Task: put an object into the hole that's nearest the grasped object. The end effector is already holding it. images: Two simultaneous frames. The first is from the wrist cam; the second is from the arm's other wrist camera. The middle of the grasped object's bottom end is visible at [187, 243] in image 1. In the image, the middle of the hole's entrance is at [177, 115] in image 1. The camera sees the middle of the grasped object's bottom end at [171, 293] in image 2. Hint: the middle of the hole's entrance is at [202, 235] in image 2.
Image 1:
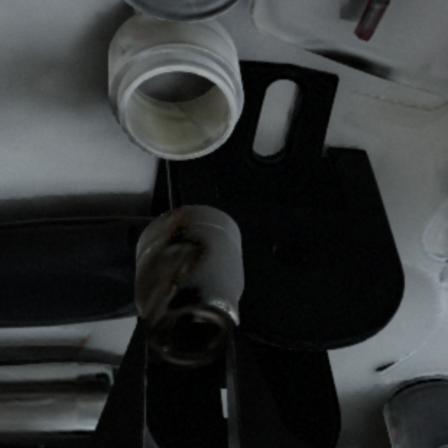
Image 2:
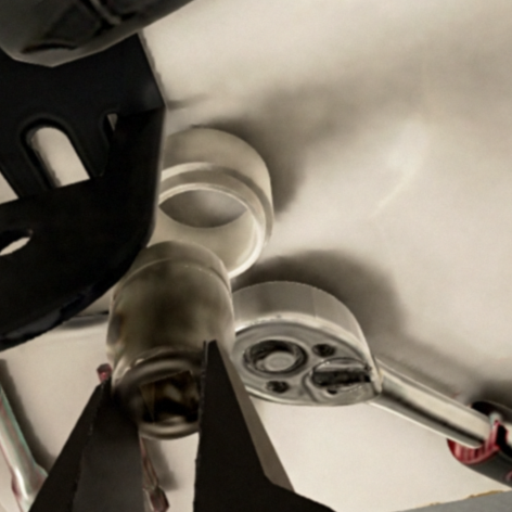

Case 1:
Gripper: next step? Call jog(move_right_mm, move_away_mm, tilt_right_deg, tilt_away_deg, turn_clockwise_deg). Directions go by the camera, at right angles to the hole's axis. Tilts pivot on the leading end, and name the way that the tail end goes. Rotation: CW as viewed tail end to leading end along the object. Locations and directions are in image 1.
jog(1.1, -9.5, 4, 2, 0)
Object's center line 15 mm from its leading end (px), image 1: [188, 300]
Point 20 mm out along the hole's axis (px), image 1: [185, 178]
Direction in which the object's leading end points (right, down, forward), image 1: [-0.05, -0.65, 0.76]
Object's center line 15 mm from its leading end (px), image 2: [174, 362]
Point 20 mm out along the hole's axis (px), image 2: [200, 303]
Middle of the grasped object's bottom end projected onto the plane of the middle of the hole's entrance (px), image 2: [178, 196]
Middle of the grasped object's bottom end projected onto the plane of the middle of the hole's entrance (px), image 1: [177, 152]
